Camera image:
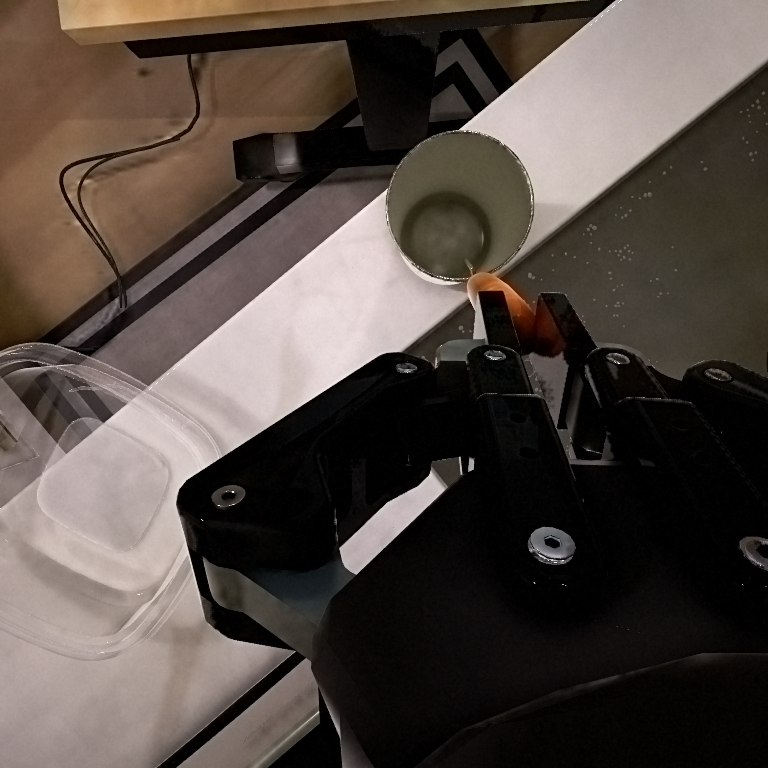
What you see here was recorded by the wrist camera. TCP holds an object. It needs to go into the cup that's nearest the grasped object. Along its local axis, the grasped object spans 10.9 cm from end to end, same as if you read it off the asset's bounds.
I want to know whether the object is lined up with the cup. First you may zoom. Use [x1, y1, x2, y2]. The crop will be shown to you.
[300, 60, 740, 500]
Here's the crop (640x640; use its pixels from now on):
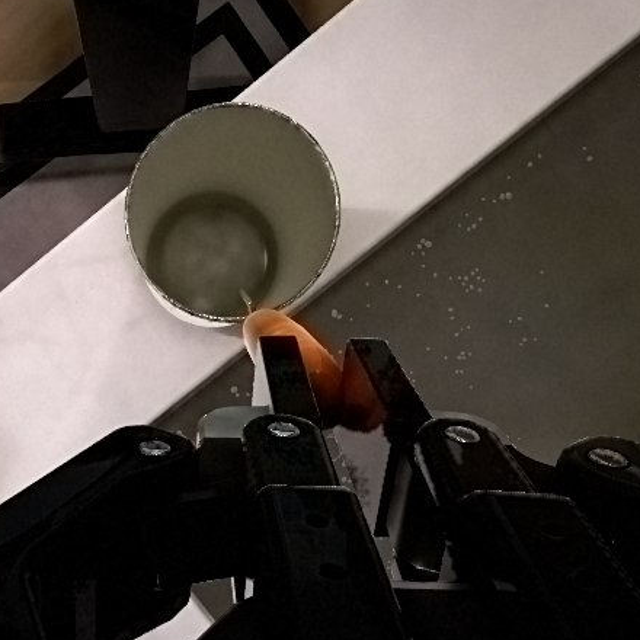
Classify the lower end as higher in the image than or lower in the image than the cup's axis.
lower
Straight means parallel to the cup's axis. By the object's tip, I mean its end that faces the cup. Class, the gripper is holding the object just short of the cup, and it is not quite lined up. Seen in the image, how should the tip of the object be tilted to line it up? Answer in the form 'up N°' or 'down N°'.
down 14°
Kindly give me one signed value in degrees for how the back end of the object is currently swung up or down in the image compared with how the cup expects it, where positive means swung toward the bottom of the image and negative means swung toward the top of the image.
+14°
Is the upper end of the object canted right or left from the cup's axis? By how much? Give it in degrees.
right, 1 degree
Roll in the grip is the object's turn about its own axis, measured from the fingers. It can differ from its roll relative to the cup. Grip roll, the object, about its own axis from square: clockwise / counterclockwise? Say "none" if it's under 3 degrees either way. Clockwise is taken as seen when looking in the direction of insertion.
counterclockwise
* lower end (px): [251, 312]
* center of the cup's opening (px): [232, 213]
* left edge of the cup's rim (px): [129, 213]
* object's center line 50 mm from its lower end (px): [275, 343]
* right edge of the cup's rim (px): [336, 212]
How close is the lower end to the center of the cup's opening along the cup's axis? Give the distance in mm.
Unclear from nearly end-on: roughly 0 to 28 mm. A look from the side would help.
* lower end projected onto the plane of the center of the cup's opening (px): [250, 312]
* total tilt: 14 degrees
